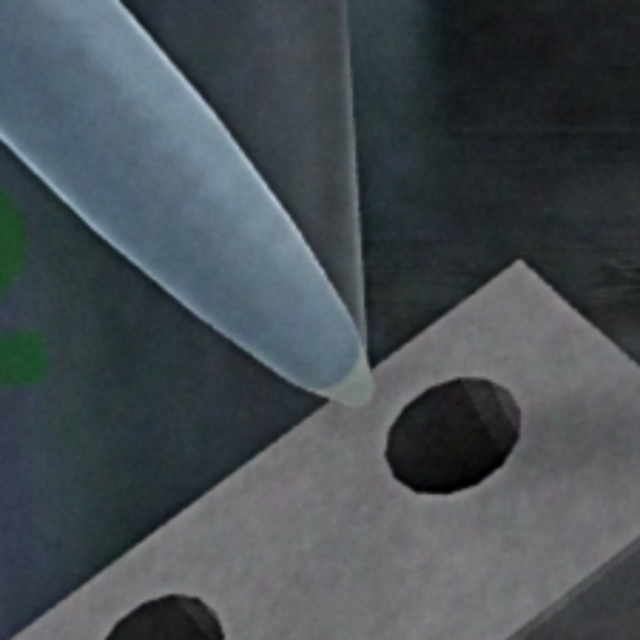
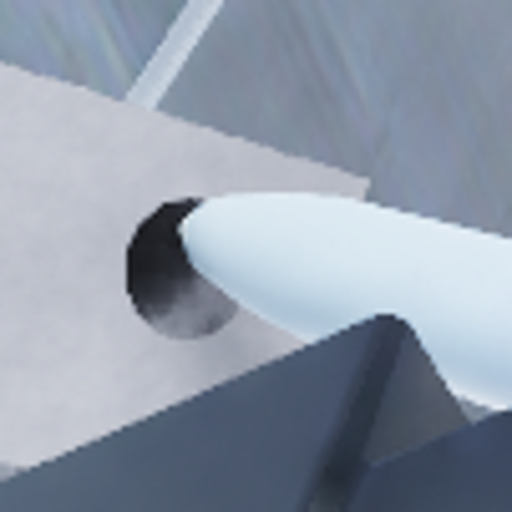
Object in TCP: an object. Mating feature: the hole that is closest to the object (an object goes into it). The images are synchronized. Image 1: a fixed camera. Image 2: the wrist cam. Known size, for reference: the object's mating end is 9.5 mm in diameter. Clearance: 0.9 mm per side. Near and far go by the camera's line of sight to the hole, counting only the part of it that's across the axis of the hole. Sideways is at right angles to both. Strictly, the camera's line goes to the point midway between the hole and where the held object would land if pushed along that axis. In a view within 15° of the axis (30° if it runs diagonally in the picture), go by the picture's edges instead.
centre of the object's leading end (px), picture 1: (359, 392)
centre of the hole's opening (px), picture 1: (452, 434)
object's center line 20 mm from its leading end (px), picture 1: (230, 252)
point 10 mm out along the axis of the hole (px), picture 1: (406, 355)
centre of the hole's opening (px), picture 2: (188, 269)
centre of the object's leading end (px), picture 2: (195, 230)
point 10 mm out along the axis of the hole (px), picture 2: (249, 277)
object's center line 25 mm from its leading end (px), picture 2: (312, 264)
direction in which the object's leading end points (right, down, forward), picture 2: [-0.43, -0.17, 0.89]
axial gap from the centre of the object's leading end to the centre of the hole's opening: 7.4 mm
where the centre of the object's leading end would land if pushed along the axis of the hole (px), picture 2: (151, 225)
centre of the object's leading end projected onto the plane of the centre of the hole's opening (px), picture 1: (394, 448)

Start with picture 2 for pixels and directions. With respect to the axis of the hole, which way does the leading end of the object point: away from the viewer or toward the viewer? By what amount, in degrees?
away, 8.3°

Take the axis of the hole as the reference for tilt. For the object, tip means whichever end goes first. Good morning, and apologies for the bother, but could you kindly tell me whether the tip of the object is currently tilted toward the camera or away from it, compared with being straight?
Away

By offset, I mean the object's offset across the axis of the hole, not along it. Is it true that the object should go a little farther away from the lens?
Yes

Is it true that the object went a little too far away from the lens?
No

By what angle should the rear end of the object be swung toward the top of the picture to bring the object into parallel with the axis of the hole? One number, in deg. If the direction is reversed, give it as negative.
3.6

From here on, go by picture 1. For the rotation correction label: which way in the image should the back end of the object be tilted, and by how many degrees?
Right, 6.9°

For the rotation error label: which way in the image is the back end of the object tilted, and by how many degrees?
Left, 6.9°

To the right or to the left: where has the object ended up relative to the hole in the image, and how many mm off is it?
To the left, 4.5 mm

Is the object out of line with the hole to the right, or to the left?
left

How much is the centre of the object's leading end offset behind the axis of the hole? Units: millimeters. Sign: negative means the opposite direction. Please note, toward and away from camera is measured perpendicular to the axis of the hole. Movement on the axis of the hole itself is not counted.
1.9

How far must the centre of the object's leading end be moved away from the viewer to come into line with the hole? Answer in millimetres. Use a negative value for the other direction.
-1.9
